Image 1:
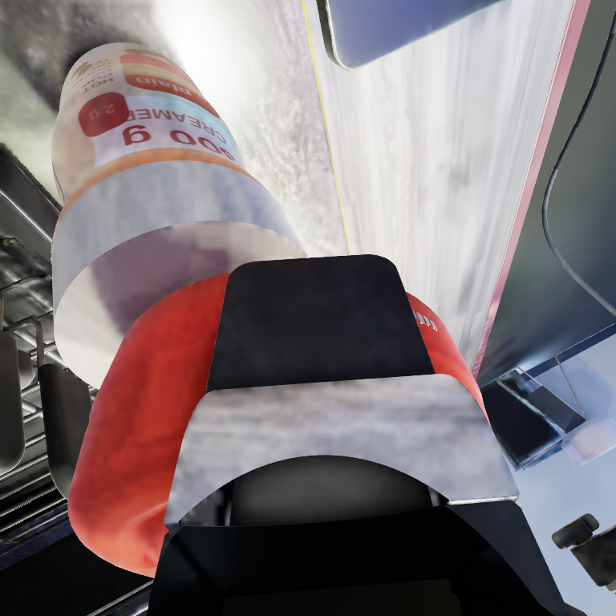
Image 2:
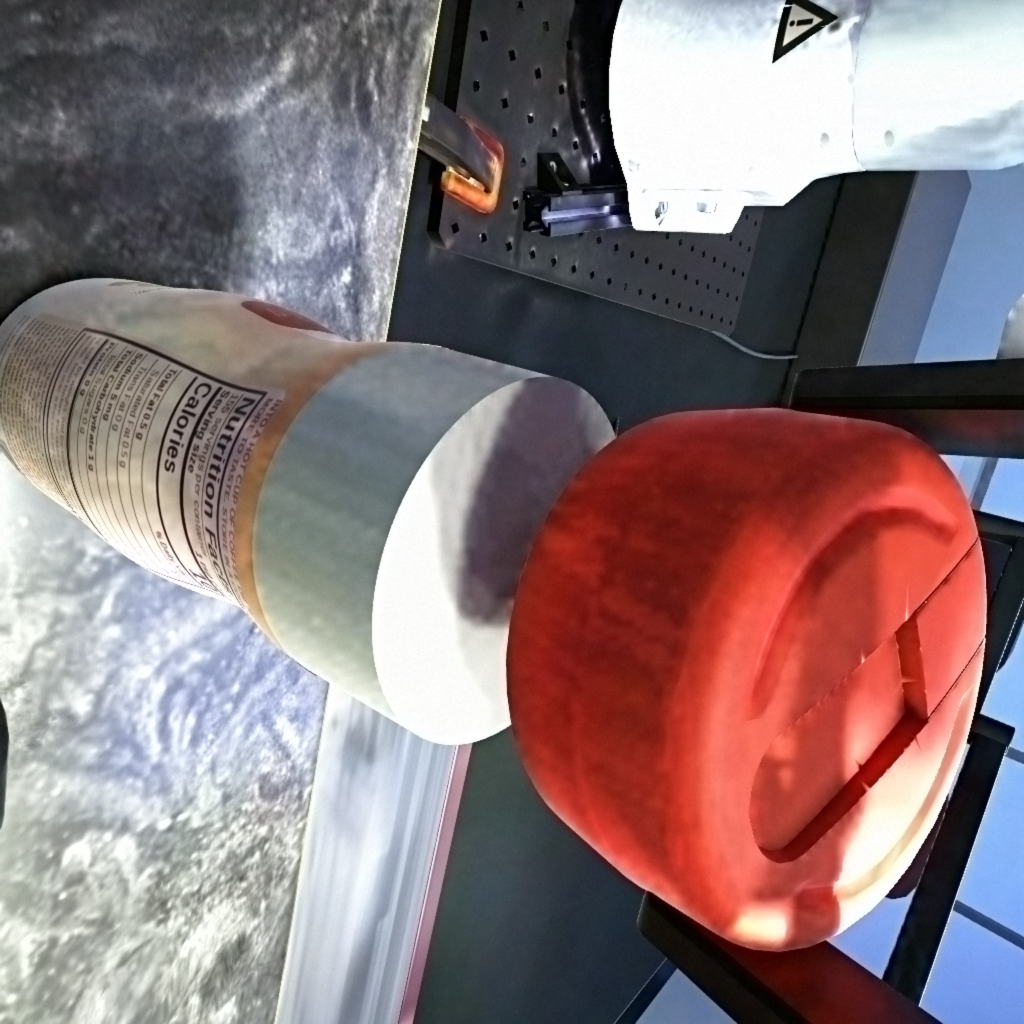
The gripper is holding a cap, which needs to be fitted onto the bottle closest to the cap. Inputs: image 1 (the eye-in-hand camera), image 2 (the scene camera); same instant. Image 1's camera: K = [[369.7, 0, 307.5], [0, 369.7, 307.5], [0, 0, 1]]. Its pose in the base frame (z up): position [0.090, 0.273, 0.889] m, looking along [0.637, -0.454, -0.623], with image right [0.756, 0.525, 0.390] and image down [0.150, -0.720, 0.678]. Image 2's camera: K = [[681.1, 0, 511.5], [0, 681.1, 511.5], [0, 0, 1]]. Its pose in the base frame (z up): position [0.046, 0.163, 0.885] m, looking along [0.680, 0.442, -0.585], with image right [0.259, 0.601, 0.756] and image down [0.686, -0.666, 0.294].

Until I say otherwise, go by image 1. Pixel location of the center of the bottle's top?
[207, 328]
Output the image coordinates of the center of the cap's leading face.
[291, 389]
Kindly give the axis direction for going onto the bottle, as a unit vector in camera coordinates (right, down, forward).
[-0.39, -0.68, 0.62]
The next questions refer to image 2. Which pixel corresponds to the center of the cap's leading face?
[685, 632]
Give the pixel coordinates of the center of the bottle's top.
[525, 567]
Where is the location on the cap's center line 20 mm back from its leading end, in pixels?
[791, 671]
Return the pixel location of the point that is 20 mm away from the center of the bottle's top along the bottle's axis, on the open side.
[623, 610]
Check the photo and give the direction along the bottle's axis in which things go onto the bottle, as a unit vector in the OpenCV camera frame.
[-0.76, -0.29, 0.58]
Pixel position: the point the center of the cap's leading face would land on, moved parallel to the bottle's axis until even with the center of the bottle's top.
[564, 579]
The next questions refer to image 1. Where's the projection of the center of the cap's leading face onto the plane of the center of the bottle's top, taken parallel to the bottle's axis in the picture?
[258, 314]
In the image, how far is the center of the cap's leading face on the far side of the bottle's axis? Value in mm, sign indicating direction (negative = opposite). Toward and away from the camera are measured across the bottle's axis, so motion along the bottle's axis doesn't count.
2
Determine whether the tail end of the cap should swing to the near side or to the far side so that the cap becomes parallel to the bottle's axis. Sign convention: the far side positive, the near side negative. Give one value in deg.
7
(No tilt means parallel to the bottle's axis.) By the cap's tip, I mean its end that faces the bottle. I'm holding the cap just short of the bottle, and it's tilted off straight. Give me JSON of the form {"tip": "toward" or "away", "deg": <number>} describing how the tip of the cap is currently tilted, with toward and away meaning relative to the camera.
{"tip": "away", "deg": 7}
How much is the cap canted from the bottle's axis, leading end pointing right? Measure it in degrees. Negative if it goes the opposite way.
19
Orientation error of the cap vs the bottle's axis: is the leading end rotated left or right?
Right
